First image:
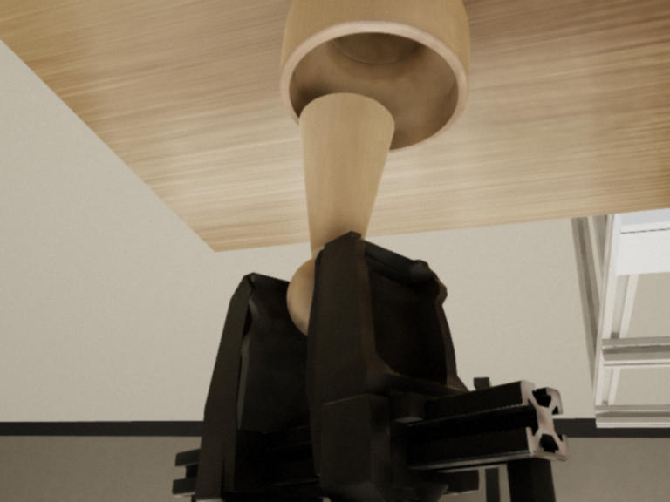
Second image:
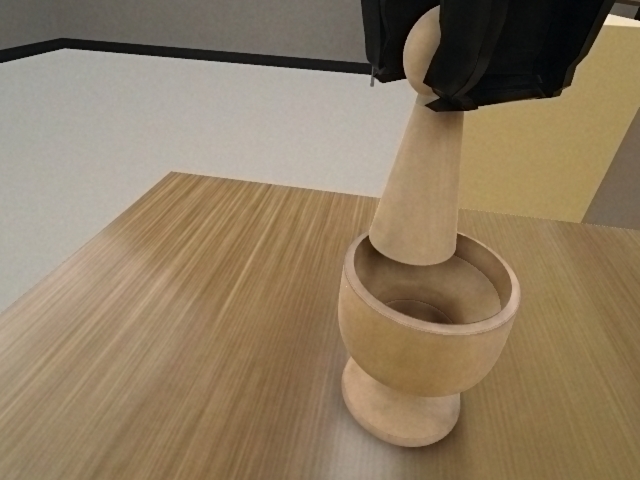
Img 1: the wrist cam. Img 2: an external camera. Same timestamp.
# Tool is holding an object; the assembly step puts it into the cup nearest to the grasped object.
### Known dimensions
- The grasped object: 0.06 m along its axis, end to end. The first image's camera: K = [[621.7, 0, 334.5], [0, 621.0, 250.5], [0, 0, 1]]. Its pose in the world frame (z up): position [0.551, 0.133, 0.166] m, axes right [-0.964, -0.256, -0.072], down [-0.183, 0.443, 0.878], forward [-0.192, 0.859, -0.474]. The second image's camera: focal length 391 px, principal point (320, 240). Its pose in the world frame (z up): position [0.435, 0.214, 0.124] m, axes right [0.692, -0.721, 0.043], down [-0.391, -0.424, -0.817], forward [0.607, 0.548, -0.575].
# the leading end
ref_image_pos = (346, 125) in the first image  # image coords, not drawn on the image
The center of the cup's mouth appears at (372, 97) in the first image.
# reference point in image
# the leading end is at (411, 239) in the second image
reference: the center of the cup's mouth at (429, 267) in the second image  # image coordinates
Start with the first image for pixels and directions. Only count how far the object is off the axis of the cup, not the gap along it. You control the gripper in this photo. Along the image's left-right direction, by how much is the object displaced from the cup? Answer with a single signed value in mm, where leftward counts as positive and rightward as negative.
+6 mm
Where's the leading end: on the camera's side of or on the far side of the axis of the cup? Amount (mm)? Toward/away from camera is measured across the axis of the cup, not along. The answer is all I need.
far side, 8 mm
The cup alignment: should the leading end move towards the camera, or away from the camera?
towards
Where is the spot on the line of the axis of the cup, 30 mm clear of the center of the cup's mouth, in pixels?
(367, 196)
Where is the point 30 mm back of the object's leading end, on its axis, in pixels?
(338, 223)
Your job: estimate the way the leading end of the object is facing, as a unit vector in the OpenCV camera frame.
[0.08, -0.88, 0.47]
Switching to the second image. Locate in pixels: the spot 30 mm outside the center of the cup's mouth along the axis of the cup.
(456, 167)
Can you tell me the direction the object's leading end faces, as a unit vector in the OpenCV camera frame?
[-0.04, 0.82, 0.57]
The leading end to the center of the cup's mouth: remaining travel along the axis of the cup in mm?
3 mm
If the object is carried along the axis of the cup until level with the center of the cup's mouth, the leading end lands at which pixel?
(409, 247)
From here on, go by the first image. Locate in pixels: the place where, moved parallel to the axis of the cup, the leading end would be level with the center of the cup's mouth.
(347, 116)
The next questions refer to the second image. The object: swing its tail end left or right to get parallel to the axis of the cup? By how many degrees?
right, 0.5°
